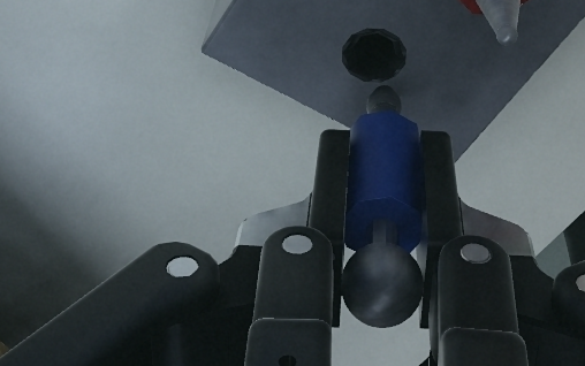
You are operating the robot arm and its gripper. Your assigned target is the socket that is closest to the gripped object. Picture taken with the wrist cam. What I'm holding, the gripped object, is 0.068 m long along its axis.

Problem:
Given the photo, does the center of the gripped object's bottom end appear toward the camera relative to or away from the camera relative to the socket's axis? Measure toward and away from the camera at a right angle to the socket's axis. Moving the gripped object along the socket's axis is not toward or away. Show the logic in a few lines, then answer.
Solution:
Leading end at [384, 93], socket at [374, 55]
Gap along the axis ≈ 3.2 mm
Pushed straight in, it lands at [384, 85]
Its miss has a component of 29.8 px away from the camera
Scale that way ≈ 3.5 px/mm
Offset = 29.8 / 3.5 = 8.5 mm
Answer: away
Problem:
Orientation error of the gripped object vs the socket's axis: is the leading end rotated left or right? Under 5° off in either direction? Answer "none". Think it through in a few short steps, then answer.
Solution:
Leading end at [384, 93]
50 mm back along its center line: [382, 244]
If it were straight, that would be at [384, 246]
The difference has a component of 2.1 px left
At about 5.26 px/mm, that's 2.1 / 5.26 = 0.4 mm
Its back end leans asin(0.4 / 50) = 0° that way
Answer: none
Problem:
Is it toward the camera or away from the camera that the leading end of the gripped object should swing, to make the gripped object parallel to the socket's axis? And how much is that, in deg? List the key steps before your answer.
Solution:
If it were straight, the gripped object would be seen about 35° from end-on
It's seen about 35° from end-on
Its back end leans 35 - 35 = 0°
Answer: 0°
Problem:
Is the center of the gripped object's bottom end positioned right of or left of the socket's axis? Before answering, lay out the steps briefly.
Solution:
Leading end at [384, 93], socket at [374, 55]
Gap along the axis ≈ 3.2 mm
Pushed straight in, it lands at [384, 85]
Its miss has a component of 10.4 px right
Scale that way ≈ 4.23 px/mm
Offset = 10.4 / 4.23 = 2.5 mm
Answer: right
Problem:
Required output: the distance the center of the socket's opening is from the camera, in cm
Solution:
21.8 cm
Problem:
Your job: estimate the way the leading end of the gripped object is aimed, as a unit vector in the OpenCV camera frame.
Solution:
[0.03, -0.52, 0.86]
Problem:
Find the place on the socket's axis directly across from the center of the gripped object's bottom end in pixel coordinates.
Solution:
[373, 63]
